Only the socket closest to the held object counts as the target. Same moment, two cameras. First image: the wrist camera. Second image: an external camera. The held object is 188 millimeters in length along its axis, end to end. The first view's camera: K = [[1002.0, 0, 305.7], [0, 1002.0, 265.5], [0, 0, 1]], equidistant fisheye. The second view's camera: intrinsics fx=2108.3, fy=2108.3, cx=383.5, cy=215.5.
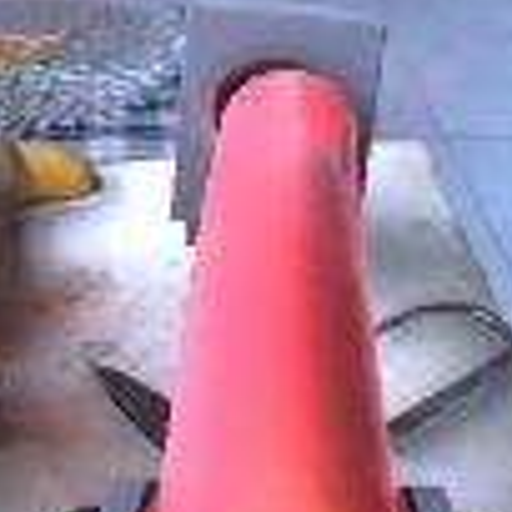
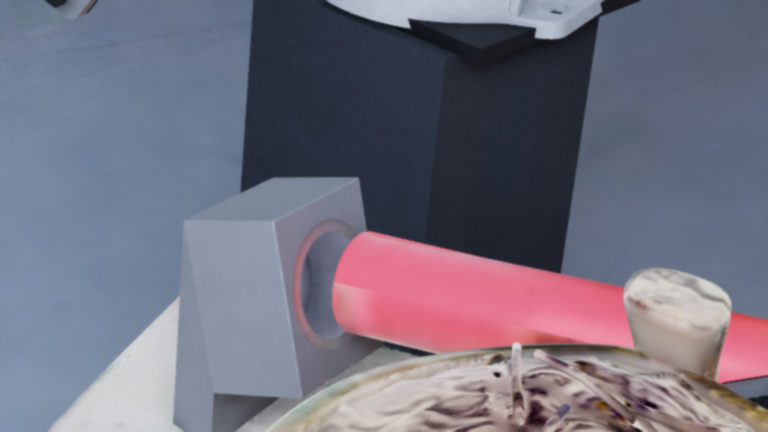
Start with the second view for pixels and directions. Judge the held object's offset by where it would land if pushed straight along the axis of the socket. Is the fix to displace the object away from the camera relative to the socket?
No
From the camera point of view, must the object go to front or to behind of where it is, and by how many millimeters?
To front, 3 mm
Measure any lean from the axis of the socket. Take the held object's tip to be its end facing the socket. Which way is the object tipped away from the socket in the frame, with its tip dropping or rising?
rising
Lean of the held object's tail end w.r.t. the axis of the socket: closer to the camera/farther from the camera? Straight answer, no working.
farther
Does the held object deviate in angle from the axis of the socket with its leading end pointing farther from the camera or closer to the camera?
closer
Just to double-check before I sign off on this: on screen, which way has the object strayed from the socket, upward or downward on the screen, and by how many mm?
Upward, 2 mm
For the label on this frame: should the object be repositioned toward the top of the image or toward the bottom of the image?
Bottom
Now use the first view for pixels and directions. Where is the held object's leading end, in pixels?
(288, 130)
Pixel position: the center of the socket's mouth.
(275, 124)
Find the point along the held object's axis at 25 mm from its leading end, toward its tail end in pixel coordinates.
(288, 169)
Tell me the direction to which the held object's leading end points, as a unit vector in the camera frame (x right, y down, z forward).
[-0.01, -0.51, 0.86]
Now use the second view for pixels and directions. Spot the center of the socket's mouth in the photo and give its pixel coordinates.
(331, 285)
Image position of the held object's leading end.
(357, 281)
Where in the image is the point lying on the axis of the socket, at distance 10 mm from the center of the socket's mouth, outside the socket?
(355, 286)
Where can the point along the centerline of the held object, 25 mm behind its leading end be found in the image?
(419, 295)
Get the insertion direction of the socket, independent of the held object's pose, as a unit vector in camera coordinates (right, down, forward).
[-0.84, -0.01, 0.54]
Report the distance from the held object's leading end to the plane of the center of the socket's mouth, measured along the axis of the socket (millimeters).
9
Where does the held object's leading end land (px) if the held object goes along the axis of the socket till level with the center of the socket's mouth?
(337, 281)
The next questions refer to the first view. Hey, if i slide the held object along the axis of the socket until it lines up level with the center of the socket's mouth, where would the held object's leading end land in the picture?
(288, 124)
